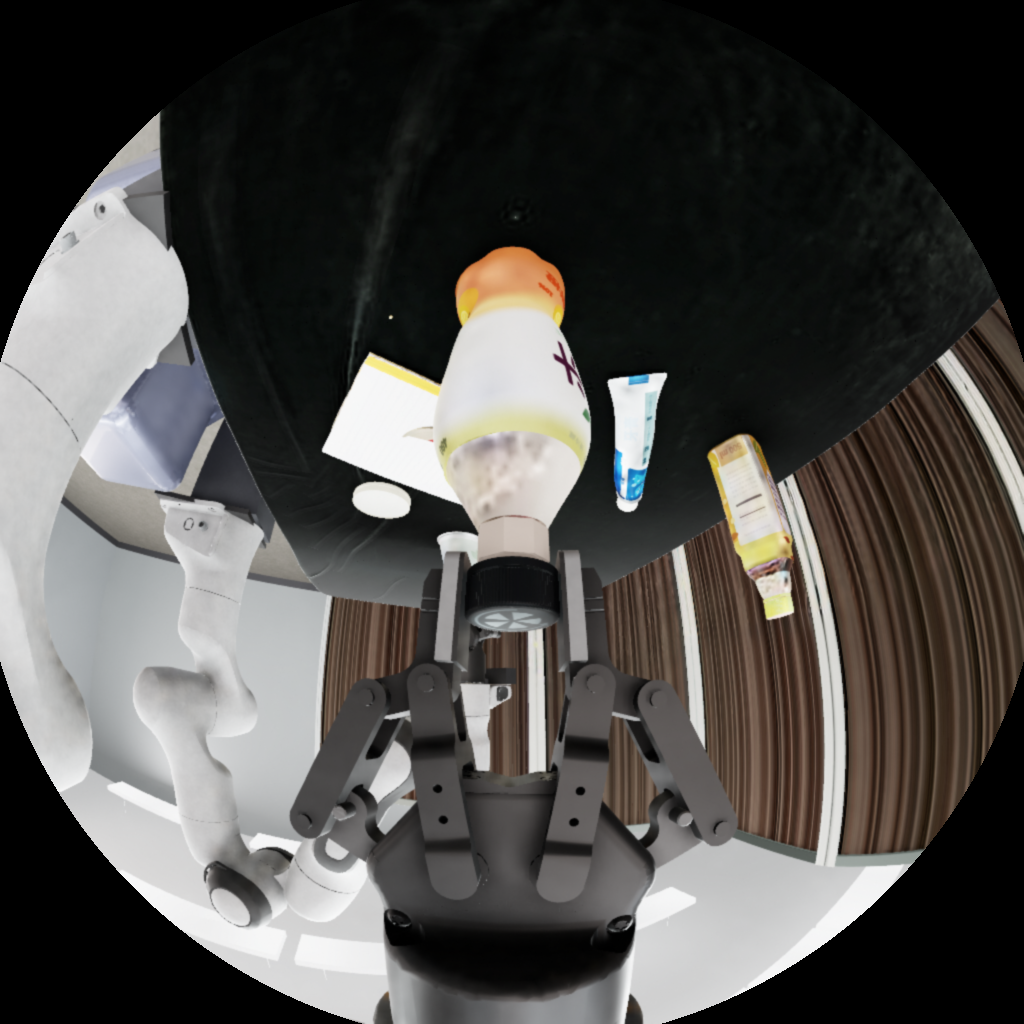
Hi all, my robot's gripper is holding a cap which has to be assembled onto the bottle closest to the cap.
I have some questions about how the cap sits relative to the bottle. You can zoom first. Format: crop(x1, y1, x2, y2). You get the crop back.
crop(440, 500, 600, 660)
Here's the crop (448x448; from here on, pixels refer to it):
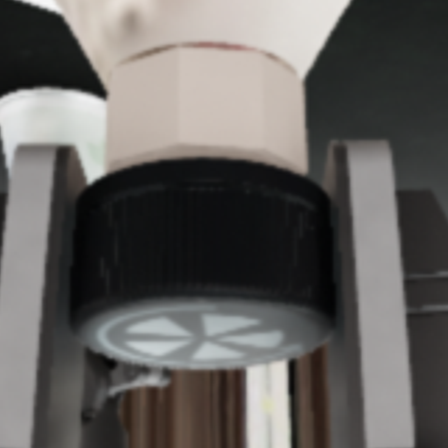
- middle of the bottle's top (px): (203, 181)
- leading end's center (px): (203, 213)
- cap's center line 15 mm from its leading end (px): (203, 329)
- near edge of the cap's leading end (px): (203, 156)
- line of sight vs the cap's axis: 67°
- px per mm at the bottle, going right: 8.1
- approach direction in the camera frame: [-0.01, -0.89, 0.46]
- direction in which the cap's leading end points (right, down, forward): [0.00, -0.83, 0.55]
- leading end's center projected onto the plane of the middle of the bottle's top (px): (203, 181)
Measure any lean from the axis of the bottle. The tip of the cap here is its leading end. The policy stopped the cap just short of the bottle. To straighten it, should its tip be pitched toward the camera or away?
Its tip should be pitched toward the camera.
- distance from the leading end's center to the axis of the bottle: 0.2 mm
